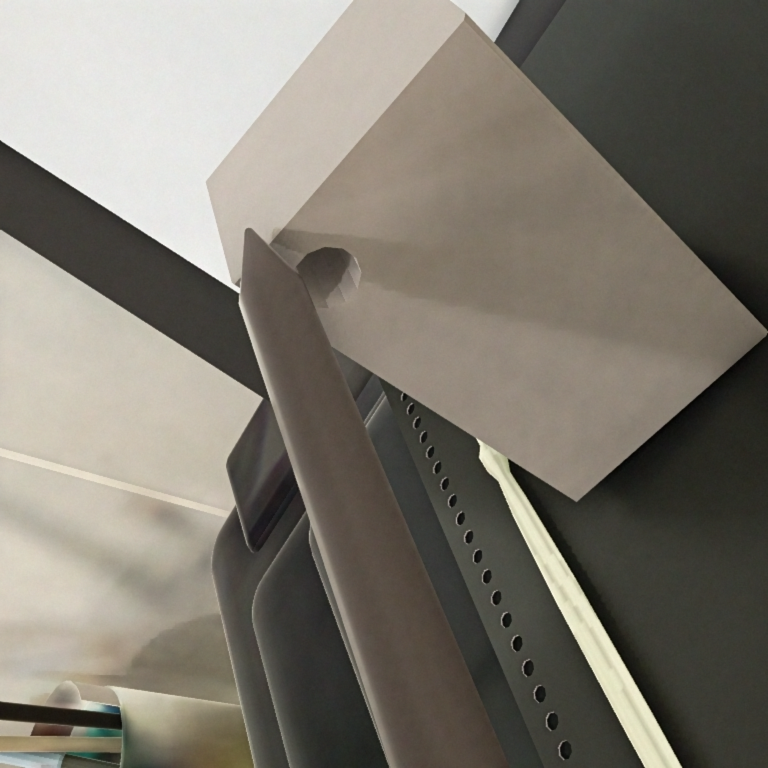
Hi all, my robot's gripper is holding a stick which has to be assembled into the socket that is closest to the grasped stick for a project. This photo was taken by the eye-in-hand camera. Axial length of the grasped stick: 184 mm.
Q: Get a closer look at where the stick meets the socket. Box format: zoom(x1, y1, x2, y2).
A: zoom(70, 40, 460, 430)
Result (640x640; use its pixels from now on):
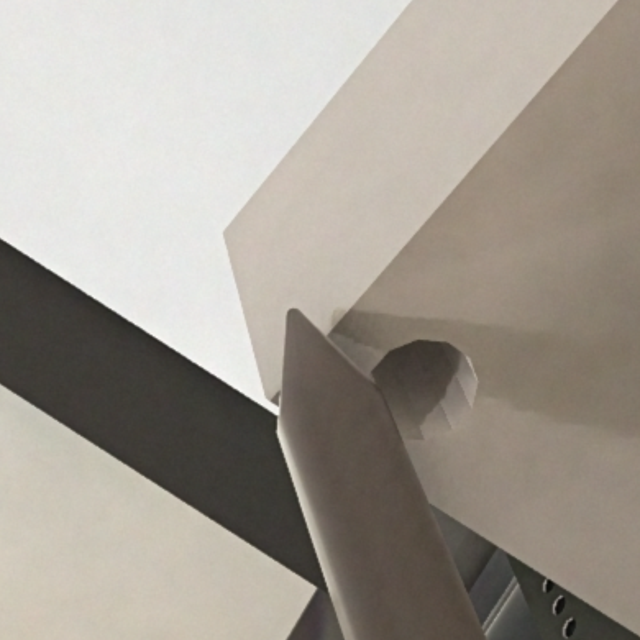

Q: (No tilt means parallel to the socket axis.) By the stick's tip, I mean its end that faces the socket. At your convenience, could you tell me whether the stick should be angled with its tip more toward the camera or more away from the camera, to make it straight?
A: Away

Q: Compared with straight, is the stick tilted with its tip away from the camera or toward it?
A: It's tilted with its tip toward the camera.

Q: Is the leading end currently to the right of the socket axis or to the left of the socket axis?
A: left

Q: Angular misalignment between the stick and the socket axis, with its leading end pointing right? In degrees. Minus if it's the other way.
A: -1

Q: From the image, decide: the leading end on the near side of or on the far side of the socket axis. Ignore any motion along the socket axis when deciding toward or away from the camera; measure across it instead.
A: near side
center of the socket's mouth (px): (421, 391)
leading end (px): (292, 311)
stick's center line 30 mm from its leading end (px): (385, 559)
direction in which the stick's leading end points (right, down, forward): [-0.31, -0.66, 0.68]

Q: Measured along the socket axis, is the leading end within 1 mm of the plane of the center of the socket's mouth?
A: yes
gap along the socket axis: 0.5 mm
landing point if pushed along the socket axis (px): (291, 308)
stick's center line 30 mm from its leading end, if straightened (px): (360, 524)
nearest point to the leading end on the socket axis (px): (422, 394)
